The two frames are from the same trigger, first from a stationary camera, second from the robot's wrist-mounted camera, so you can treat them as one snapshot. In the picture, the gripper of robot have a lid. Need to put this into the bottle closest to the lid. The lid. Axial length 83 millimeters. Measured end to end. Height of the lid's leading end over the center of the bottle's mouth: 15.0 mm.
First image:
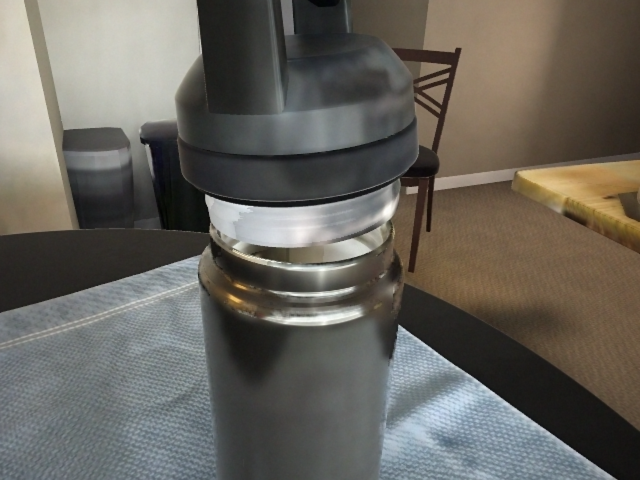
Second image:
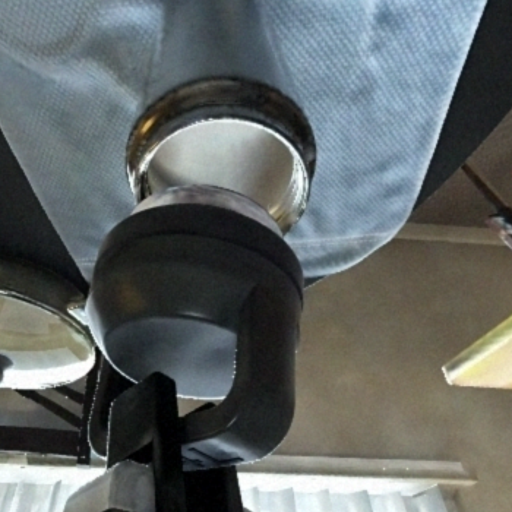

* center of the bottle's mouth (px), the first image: [302, 220]
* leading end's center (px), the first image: [304, 201]
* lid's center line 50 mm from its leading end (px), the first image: [291, 54]
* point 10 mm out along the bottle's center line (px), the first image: [303, 197]
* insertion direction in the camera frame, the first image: [-0.04, 0.90, 0.44]
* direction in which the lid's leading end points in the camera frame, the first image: [0.06, 0.87, 0.48]
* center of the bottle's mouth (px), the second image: [221, 200]
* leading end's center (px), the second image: [203, 250]
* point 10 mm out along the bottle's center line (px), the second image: [221, 216]
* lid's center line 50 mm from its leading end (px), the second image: [187, 356]
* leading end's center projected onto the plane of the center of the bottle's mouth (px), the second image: [203, 226]
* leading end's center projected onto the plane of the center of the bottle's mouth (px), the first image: [303, 238]
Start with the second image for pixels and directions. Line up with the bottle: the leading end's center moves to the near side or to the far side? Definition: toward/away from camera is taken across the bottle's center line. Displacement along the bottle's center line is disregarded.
near side
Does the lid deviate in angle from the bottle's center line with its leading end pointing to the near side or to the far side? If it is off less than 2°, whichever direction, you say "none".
none
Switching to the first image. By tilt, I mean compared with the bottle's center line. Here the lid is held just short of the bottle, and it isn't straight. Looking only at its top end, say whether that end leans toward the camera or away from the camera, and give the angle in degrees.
Toward the camera, 2°
